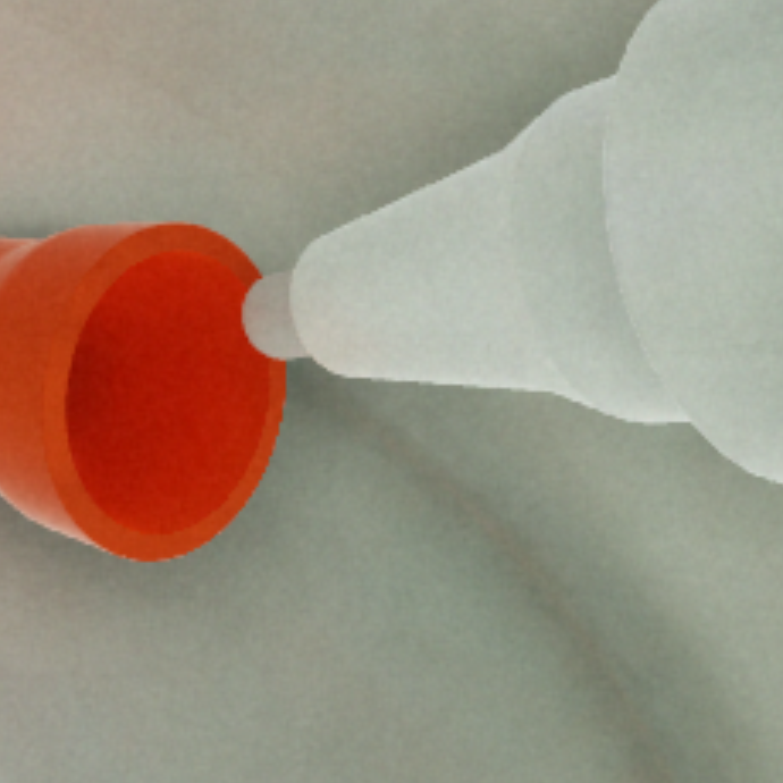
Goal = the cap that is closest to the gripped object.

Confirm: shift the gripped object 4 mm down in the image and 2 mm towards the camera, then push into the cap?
Not yet. Tilt the gripped object's back end 12° down in the image and 9° away from the camera, pivoting on its leading end. Then make that move, and slide it straight in.
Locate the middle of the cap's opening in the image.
(173, 392)
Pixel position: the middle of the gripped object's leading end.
(264, 319)
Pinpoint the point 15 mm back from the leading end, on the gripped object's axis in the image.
(531, 269)
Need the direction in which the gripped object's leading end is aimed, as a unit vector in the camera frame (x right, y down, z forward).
[-0.53, 0.16, 0.83]
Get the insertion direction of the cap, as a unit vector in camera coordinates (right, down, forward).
[-0.63, -0.07, 0.77]
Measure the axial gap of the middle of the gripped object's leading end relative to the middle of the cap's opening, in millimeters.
3
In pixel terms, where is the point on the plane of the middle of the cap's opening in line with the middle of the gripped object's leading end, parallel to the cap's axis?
(222, 314)
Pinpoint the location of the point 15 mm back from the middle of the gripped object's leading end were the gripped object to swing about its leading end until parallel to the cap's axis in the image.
(564, 360)
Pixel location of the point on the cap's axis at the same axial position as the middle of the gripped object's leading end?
(214, 400)
